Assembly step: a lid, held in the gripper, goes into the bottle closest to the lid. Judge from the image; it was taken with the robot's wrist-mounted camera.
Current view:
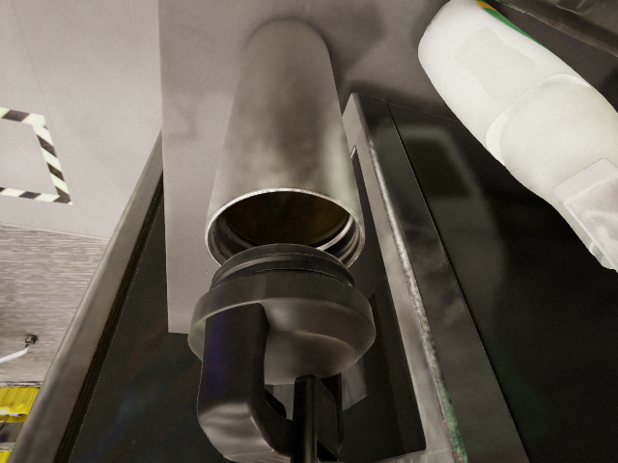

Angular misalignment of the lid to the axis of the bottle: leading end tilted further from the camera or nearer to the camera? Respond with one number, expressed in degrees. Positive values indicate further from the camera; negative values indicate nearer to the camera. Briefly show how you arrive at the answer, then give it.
If it were straight, the lid would be seen about 59° from end-on
It's seen about 58° from end-on
Its tail end leans 59 - 58 = 1° nearer to the camera, so its leading end points further from the camera
Answer: 1
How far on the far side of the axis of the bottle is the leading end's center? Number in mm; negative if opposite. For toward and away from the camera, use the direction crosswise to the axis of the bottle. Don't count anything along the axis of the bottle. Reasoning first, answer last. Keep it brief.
Leading end at (284, 283), bottle at (286, 247)
Gap along the axis ≈ 12.5 mm
Pushed straight in, it lands at (284, 261)
Its miss has a component of 14.2 px further from the camera
Scale that way ≈ 1.23 px/mm
Offset = 14.2 / 1.23 = 11.5 mm
Answer: 11.5
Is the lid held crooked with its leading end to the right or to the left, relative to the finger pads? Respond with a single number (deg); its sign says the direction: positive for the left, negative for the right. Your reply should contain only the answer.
-1
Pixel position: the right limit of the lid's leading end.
(349, 282)
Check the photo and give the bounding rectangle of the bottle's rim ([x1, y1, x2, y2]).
[210, 191, 361, 285]
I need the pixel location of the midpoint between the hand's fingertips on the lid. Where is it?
(289, 394)
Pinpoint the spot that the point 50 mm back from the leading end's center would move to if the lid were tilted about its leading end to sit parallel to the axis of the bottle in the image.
(282, 401)
